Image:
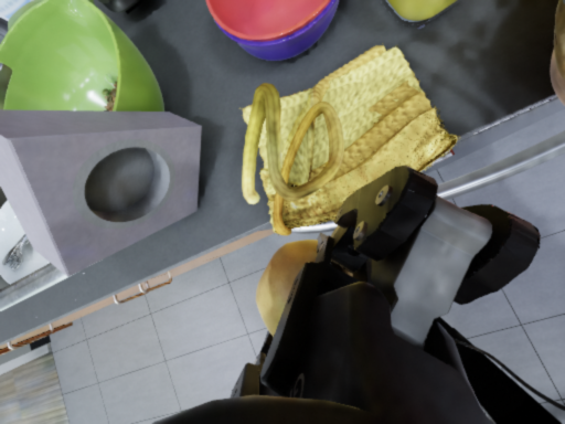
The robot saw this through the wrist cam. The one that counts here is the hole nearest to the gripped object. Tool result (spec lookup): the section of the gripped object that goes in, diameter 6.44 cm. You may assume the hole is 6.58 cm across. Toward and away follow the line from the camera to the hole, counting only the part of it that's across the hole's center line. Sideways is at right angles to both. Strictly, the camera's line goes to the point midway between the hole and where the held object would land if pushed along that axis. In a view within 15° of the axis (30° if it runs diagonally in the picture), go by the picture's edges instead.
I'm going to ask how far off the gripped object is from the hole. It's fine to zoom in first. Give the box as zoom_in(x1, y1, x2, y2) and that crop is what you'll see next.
zoom_in(20, 0, 370, 350)
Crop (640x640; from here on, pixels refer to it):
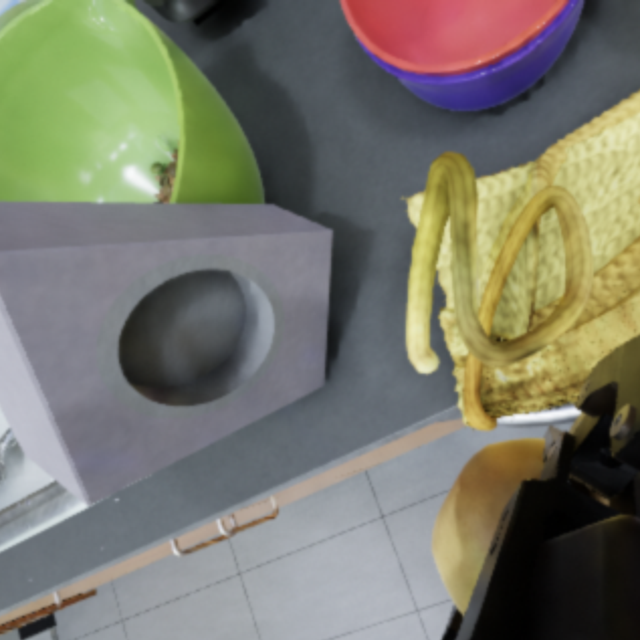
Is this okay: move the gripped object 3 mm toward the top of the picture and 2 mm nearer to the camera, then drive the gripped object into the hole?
No. Swing the gripped object's back end 8° nearer to the camera, pivoting on its leading end. Then make that move, and push it straight in.
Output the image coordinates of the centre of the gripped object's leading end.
[450, 491]
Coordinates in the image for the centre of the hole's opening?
[209, 341]
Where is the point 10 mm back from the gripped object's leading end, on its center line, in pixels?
[474, 504]
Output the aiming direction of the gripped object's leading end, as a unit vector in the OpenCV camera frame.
[-0.89, -0.45, 0.09]
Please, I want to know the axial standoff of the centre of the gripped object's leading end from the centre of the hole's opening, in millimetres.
127
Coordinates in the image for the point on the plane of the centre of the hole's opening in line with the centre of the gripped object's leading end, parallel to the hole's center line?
[208, 349]
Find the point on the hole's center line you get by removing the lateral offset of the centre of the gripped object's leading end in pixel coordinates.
[453, 482]
